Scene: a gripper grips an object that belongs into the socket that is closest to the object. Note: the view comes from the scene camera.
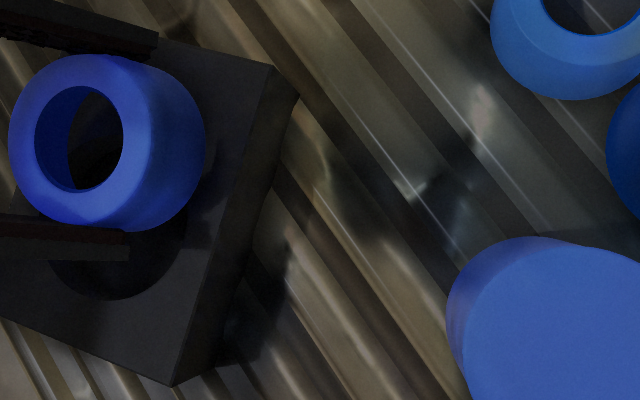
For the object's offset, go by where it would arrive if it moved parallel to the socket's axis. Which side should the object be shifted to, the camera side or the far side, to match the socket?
The far side, 3 mm.
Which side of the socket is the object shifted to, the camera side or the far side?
The camera side, 3 mm.
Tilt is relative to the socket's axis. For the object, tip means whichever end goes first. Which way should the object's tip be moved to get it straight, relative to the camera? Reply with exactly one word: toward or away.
away
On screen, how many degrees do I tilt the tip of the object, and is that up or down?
5°, down
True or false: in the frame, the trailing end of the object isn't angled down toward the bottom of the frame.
False
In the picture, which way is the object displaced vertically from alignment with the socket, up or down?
Up
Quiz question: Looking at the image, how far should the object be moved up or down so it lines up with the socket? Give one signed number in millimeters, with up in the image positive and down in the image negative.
-19 mm
